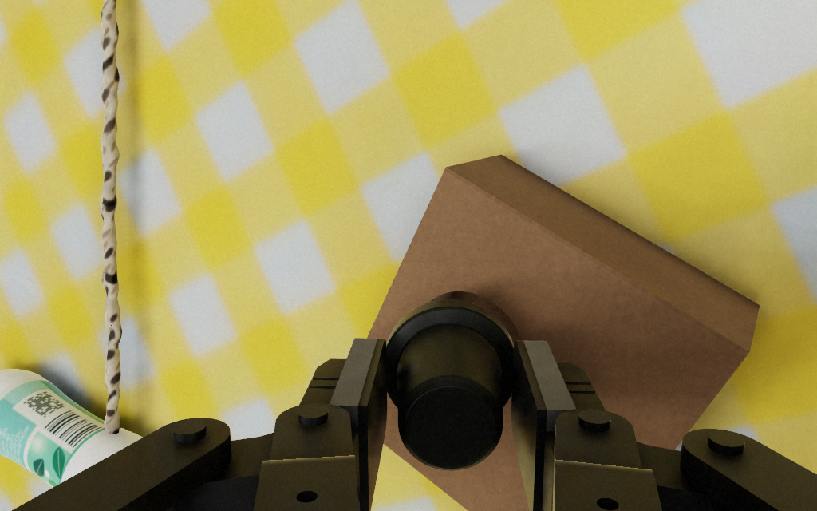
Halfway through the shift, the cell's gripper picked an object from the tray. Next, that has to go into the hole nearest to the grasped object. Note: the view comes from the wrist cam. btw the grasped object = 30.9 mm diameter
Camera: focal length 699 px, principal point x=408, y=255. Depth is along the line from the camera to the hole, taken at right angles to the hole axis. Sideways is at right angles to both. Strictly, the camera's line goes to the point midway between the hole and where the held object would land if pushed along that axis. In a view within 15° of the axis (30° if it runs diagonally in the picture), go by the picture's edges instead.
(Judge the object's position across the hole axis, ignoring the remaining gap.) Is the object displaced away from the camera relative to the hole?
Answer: No
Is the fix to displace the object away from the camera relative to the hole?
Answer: Yes
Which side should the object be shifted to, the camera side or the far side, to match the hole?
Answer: The far side, 6 mm.
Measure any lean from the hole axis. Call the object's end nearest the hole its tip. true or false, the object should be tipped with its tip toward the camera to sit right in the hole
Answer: true
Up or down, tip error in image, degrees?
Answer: Up 18°
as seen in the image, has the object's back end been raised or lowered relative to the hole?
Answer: it's been lowered.
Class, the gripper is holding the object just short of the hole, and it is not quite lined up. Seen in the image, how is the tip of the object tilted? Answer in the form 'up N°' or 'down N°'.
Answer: up 18°
